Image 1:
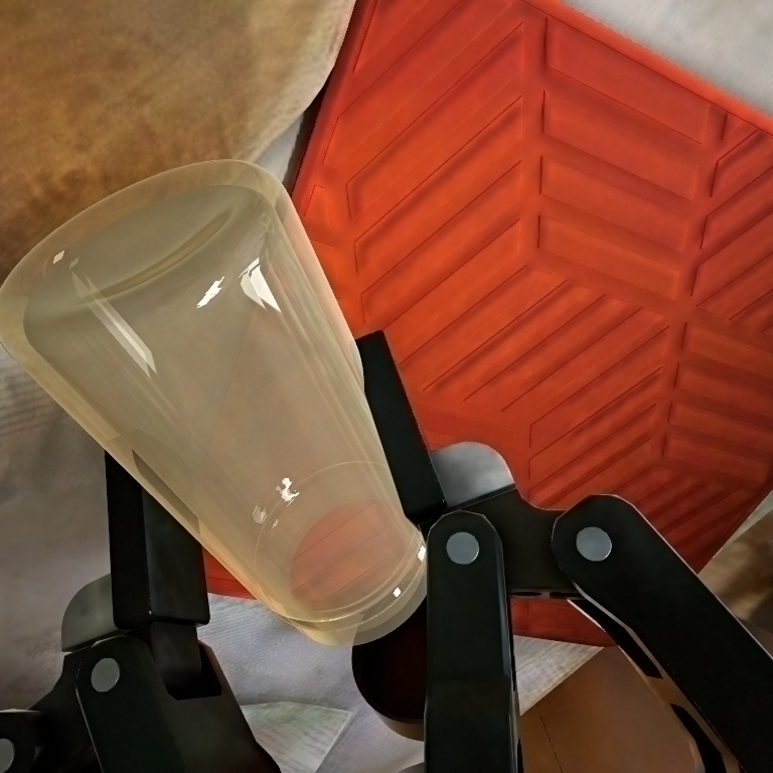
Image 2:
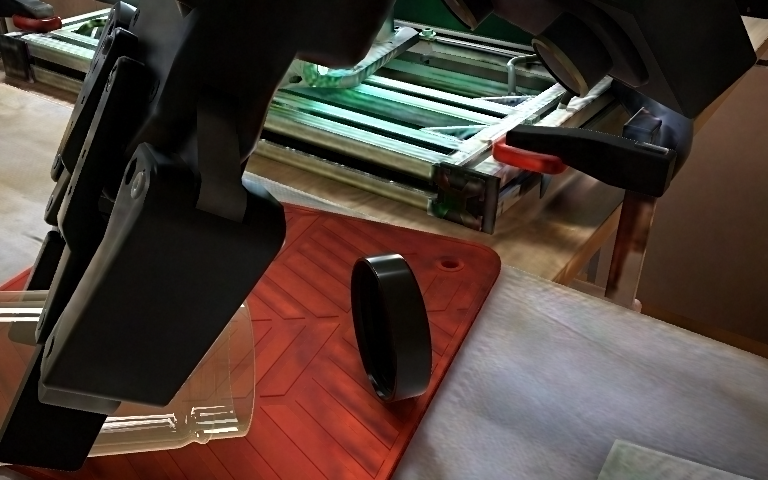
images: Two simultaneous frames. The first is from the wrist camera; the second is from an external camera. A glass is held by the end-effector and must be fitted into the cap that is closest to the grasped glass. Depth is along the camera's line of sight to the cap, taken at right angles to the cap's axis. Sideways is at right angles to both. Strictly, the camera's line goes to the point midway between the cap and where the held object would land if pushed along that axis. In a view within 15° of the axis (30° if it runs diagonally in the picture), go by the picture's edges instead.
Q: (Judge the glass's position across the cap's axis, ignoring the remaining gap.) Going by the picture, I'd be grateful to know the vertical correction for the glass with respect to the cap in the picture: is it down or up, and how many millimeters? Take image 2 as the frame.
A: Up, 2 mm

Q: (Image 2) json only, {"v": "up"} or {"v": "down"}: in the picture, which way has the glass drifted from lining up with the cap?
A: {"v": "down"}

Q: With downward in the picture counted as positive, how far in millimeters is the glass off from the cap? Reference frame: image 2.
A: +2 mm

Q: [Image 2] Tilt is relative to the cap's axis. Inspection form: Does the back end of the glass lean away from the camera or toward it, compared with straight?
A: The back end leans 5.9° toward the camera.

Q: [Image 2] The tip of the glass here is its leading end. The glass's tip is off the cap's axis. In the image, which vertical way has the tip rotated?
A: Down

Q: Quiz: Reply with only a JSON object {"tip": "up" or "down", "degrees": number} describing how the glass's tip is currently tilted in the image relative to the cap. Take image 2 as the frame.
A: {"tip": "down", "degrees": 7.9}

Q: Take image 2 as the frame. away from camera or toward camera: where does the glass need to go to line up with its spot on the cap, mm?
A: away from camera, 6 mm

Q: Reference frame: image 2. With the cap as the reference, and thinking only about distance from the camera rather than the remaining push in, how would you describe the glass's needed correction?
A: Further from the camera
